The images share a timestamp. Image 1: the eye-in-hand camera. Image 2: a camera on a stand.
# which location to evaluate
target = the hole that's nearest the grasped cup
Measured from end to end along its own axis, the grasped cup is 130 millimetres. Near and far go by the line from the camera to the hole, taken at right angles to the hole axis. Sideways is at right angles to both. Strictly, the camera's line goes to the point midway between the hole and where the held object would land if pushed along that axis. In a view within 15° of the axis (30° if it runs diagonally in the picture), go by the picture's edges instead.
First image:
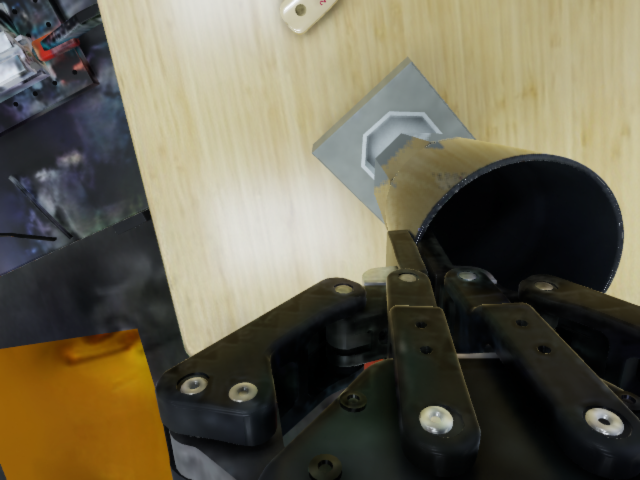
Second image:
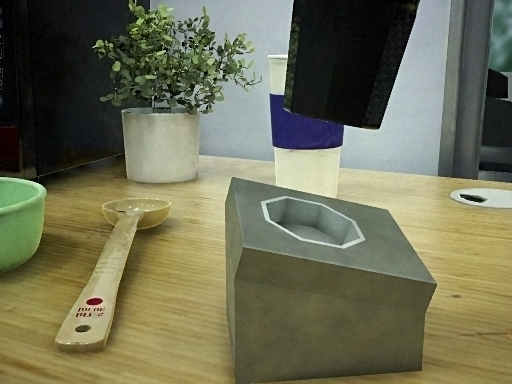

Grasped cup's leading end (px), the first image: [414, 174]
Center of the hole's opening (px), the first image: [402, 152]
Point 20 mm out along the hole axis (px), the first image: [405, 162]
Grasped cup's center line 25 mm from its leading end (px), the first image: [426, 185]
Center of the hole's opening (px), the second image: [312, 220]
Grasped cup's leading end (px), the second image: [330, 119]
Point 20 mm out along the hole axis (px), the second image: [322, 189]
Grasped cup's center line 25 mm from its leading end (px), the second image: [340, 74]
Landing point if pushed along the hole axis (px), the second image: [299, 214]
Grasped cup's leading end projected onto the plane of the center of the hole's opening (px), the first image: [402, 141]
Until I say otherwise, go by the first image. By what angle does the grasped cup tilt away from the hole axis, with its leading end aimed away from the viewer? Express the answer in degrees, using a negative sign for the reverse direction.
+6
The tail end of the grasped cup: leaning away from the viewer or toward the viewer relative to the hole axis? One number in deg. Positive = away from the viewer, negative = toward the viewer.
-6
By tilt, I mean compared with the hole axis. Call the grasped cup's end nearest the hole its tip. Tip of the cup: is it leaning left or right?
Left.
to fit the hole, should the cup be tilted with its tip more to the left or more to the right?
right
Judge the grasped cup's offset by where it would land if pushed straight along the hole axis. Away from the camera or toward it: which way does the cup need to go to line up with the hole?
away
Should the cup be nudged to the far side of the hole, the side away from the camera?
Yes
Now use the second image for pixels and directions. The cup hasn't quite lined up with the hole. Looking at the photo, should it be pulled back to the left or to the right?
It should be pulled back to the right.
